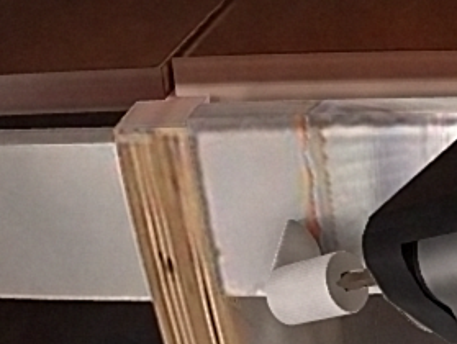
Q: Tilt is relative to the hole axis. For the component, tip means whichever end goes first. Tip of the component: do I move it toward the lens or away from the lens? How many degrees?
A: Toward the lens, 7°
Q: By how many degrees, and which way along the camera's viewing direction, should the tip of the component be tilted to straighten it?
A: 7° toward the camera
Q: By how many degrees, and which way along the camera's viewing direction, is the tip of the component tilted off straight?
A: 7° away from the camera
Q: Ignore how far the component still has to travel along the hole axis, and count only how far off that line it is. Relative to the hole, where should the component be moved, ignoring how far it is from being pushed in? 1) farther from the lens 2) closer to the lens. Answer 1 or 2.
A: 1
